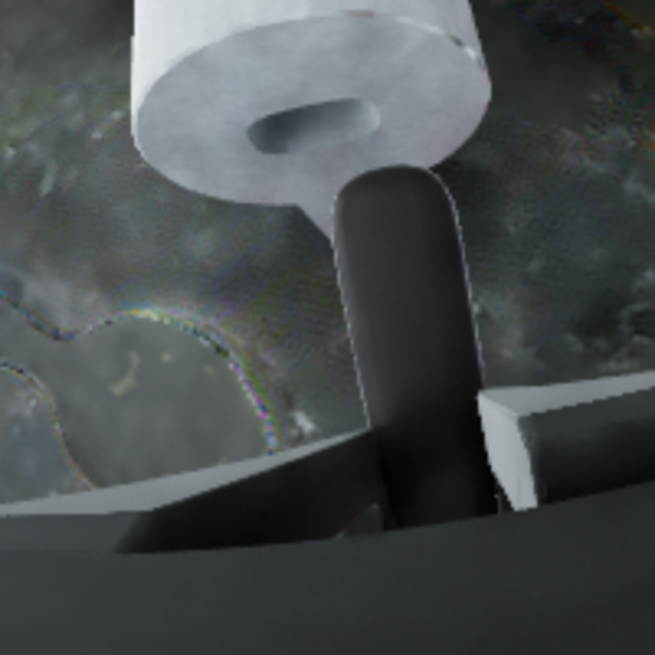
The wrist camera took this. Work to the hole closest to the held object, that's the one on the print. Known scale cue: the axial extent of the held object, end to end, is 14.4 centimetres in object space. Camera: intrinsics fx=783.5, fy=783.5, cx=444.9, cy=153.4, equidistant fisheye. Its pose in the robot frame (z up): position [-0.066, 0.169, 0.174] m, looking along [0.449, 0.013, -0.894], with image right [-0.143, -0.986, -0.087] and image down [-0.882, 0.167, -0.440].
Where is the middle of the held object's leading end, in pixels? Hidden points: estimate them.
(384, 169)
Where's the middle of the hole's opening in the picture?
(313, 127)
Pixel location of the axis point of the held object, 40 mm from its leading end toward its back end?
(432, 431)
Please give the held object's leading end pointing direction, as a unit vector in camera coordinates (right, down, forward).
[-0.18, -0.95, 0.24]
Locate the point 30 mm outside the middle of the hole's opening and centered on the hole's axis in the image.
(338, 305)
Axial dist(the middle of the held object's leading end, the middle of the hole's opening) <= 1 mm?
no
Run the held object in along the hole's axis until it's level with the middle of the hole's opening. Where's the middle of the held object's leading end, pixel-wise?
(374, 109)
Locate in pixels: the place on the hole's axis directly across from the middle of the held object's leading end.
(321, 187)
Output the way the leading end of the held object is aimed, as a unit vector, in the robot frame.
[0.97, 0.02, 0.22]
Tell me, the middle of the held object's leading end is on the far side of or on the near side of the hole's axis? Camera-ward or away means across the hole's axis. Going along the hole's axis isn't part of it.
near side
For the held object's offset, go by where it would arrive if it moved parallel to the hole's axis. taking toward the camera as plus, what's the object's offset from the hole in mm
+2.8 mm
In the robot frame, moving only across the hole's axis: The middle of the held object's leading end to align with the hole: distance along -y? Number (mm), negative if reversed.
-10.3
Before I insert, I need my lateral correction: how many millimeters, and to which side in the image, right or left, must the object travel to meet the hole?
10.0 mm, left
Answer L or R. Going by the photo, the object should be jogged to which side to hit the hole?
L
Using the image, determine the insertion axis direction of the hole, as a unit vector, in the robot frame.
[1.00, 0.05, 0.00]
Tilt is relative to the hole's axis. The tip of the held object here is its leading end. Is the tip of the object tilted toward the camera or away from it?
toward
